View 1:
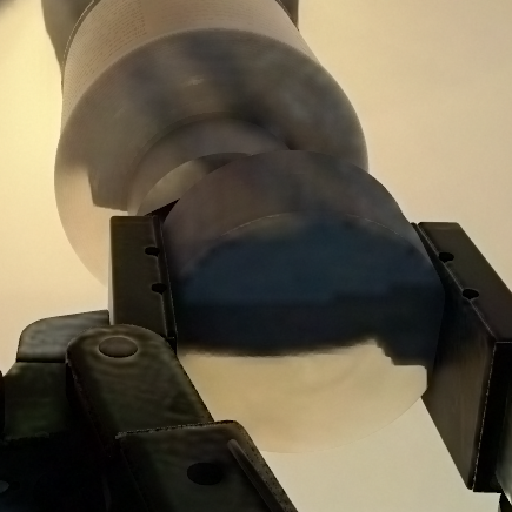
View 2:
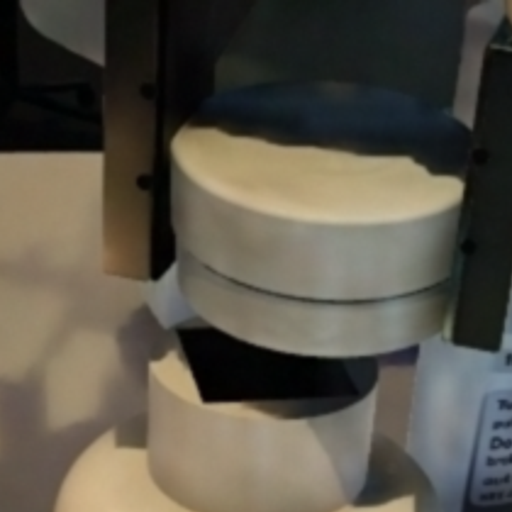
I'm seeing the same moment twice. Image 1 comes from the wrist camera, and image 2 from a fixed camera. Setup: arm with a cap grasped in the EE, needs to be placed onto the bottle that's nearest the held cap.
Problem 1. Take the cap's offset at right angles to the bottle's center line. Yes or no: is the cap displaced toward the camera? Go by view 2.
No

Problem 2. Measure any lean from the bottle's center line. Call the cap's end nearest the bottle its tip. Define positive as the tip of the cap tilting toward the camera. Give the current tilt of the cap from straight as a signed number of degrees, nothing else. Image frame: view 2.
-5.7

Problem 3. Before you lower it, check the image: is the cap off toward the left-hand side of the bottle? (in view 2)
No

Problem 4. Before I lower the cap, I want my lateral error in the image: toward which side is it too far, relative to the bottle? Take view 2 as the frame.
The right.

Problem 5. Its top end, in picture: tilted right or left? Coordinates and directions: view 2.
left

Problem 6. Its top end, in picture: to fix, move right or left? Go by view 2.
right
